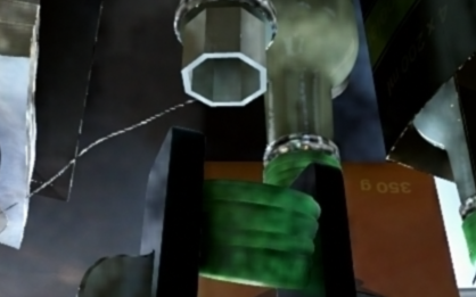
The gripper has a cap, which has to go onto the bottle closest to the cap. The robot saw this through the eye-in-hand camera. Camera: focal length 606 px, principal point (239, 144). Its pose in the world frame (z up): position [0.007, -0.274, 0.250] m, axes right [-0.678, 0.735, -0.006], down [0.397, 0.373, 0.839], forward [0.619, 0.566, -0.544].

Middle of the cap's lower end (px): (255, 191)
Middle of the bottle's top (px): (225, 80)
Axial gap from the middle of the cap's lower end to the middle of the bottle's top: 31.7 mm
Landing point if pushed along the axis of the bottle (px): (254, 67)
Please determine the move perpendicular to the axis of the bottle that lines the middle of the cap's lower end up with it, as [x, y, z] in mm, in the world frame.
[8.0, -1.6, 0.0]
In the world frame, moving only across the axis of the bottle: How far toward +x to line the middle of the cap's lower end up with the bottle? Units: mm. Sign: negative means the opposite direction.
8.0
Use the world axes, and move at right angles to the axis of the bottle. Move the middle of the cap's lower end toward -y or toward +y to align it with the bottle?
-y
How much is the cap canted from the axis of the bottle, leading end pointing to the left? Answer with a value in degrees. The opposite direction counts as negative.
-8.0
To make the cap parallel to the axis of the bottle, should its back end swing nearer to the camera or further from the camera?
Nearer
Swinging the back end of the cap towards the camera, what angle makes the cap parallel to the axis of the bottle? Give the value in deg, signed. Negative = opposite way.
19.8
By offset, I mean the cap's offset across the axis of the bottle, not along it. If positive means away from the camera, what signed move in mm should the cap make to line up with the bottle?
+4.8 mm
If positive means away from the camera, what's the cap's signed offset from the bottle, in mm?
-4.8 mm
